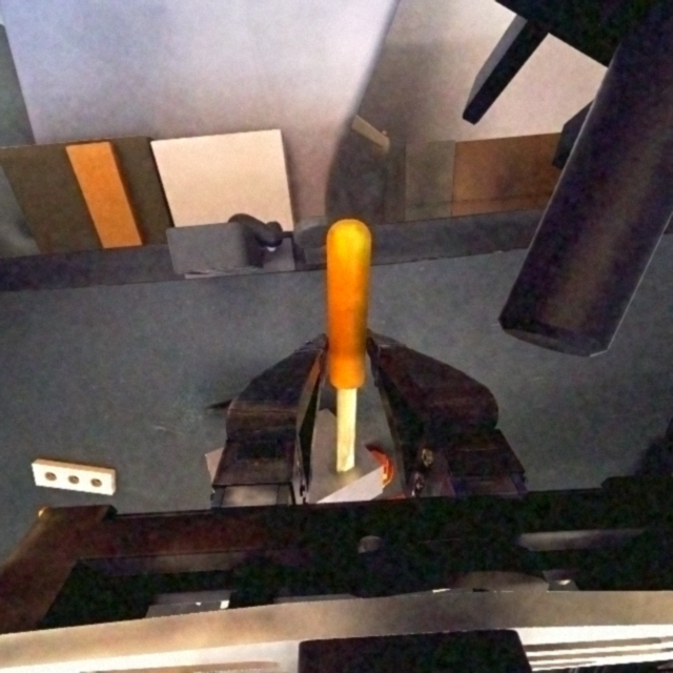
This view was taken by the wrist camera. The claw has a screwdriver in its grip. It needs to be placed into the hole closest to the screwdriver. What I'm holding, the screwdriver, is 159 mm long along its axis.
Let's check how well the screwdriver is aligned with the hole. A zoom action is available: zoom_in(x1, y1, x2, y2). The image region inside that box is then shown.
zoom_in(300, 410, 410, 520)
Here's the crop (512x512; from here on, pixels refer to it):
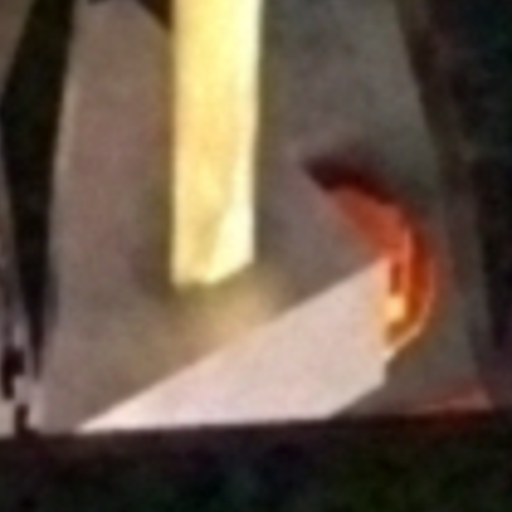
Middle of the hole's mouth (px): x=177, y=262
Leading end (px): x=213, y=273
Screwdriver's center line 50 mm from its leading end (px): x=217, y=19
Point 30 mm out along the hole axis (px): x=174, y=102
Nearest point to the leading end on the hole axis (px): x=177, y=257
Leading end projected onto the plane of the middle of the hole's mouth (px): x=213, y=278

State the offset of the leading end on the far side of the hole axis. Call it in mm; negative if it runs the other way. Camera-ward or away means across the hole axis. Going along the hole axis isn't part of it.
-3.1

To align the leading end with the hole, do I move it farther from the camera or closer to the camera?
Farther

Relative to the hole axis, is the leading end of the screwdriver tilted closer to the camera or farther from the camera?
Farther

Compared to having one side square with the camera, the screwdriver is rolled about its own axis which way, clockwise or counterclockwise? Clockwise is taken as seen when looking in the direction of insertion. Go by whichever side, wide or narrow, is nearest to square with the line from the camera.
Counterclockwise
